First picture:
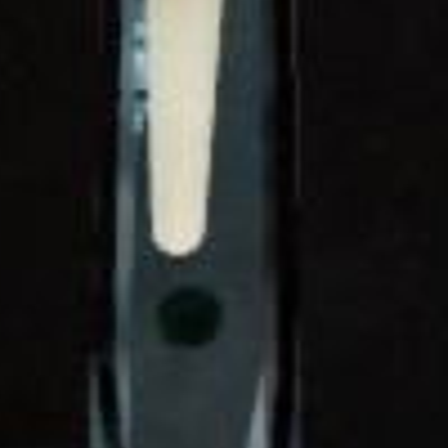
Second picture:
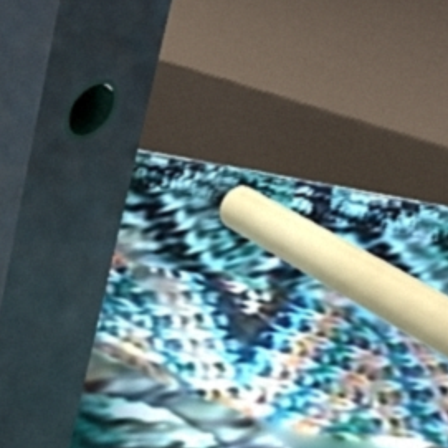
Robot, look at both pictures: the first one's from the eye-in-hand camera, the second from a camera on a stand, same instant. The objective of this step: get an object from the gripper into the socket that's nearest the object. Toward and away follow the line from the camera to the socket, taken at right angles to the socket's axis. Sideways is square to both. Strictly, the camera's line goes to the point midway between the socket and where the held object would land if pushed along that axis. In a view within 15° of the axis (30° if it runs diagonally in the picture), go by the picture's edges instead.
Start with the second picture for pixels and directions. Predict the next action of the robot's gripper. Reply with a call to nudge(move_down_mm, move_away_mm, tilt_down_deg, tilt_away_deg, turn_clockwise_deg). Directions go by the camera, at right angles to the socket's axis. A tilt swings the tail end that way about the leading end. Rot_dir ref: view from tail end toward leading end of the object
nudge(1.5, 1.5, 5, 11, 0)
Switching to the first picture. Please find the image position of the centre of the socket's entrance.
[189, 316]
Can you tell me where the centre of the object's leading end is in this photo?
[178, 231]
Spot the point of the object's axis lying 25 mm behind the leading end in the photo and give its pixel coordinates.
[179, 175]
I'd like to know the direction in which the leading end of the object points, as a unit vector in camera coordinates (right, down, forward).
[-0.07, 0.33, 0.94]
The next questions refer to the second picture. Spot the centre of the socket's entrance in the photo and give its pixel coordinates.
[91, 109]
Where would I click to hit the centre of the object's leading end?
[232, 203]
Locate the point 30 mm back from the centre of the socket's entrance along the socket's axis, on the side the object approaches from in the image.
[232, 217]
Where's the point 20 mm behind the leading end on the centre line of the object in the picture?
[333, 261]
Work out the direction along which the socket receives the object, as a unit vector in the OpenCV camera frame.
[-0.63, -0.51, 0.58]
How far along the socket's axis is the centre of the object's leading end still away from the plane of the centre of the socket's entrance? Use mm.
29.7 mm
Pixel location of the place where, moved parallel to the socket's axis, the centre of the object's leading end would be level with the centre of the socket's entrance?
[92, 97]
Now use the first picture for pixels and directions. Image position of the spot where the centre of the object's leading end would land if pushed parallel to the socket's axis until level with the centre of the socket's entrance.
[188, 331]
